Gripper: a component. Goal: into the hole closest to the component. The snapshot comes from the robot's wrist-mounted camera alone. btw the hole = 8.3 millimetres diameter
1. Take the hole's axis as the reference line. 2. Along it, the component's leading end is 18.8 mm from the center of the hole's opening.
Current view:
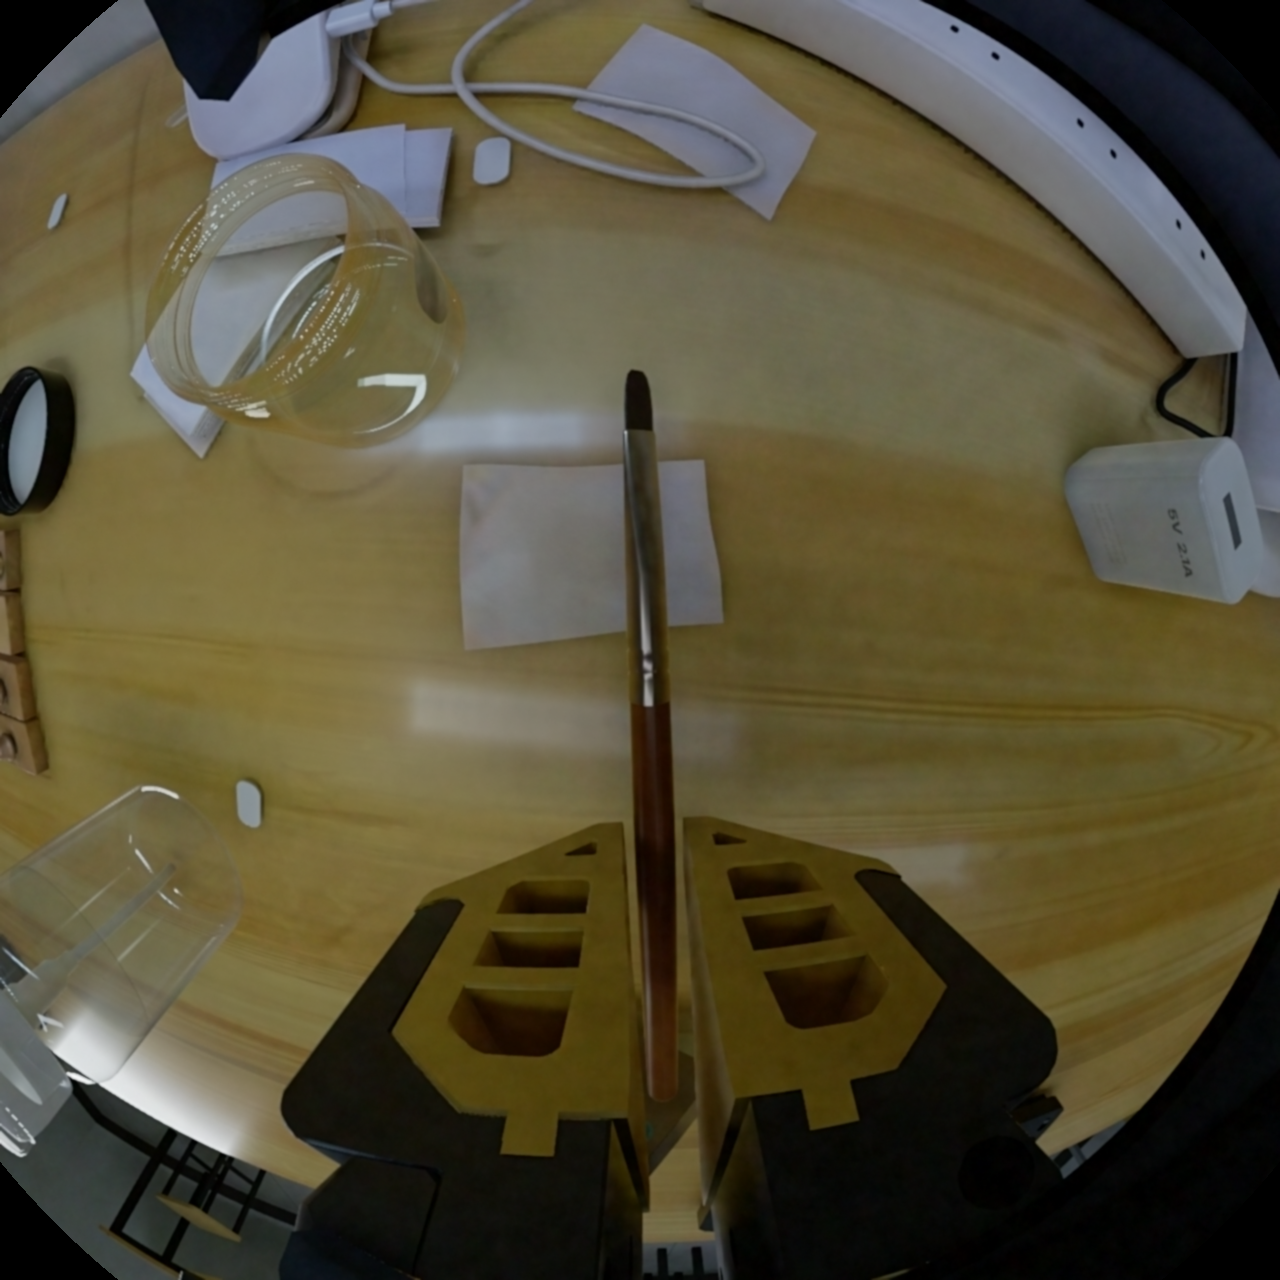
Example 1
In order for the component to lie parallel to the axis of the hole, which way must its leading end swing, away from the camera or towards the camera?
towards

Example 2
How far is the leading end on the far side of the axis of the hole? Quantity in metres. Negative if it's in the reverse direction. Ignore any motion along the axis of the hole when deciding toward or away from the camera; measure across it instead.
0.0025

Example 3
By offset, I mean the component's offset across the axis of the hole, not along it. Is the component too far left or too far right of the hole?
right

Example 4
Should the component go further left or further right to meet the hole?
left
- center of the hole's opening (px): (635, 1130)
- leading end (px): (662, 1093)
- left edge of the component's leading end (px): (649, 1091)
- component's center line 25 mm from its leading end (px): (661, 1041)
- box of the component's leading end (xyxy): [649, 1082, 676, 1104]
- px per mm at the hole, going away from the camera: 2.9
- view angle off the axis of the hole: 29.8°
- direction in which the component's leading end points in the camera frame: [0.04, 0.97, 0.25]
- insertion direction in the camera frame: [-0.12, 0.97, 0.20]
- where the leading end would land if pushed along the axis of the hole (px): (652, 1127)
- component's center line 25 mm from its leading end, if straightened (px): (678, 1036)
